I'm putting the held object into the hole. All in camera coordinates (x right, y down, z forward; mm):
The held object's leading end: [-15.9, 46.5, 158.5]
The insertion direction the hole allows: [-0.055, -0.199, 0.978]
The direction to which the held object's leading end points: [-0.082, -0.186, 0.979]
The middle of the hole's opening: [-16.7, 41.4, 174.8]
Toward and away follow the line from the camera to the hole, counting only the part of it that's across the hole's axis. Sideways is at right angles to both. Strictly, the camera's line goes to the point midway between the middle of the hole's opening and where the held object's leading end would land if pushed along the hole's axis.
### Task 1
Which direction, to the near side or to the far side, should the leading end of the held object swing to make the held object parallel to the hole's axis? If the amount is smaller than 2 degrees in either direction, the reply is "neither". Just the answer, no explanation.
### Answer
neither

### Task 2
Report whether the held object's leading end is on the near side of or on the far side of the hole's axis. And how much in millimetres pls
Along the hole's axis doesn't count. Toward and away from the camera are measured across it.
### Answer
Far side, 1.7 mm

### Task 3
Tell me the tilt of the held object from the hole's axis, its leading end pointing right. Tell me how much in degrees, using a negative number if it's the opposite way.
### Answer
-1
